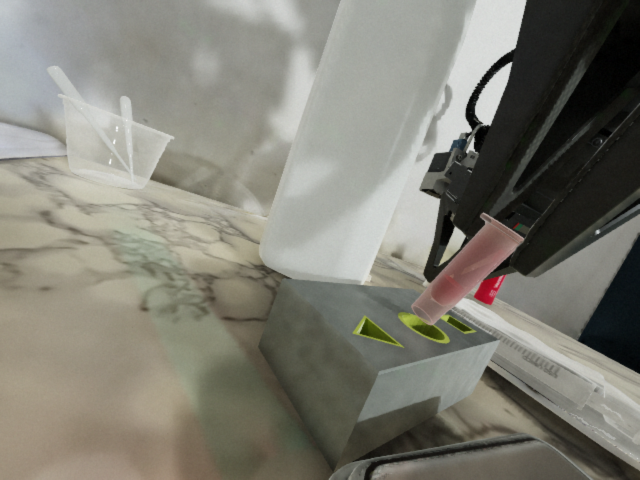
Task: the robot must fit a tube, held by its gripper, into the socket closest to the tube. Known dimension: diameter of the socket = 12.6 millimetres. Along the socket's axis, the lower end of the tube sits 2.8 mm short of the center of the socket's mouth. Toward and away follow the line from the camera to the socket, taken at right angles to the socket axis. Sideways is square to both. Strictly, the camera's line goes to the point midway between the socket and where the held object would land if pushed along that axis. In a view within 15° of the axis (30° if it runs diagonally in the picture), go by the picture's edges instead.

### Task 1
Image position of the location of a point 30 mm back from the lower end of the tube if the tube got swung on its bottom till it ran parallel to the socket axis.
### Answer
(466, 220)
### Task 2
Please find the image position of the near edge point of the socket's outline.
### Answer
(420, 332)
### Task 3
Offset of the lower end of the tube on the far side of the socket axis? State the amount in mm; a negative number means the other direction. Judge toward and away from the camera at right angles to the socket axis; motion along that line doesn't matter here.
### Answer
1
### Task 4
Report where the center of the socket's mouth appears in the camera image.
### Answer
(423, 326)
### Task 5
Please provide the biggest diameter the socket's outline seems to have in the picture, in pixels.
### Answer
48 px
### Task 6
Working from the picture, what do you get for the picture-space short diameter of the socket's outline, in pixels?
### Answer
13 px
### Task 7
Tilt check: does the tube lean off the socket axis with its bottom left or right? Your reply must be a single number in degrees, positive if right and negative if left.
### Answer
-17
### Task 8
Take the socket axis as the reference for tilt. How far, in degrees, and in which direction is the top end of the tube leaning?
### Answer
17° to the right
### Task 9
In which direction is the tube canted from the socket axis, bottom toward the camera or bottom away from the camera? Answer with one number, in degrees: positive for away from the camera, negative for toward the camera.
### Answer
5
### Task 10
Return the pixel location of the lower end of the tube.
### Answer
(422, 314)
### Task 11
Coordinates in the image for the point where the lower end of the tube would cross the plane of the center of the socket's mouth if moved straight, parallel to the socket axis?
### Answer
(418, 322)
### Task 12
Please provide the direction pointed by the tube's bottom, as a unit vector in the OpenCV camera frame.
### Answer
[-0.53, 0.77, 0.35]
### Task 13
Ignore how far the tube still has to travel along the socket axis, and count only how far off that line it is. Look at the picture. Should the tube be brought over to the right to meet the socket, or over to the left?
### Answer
right
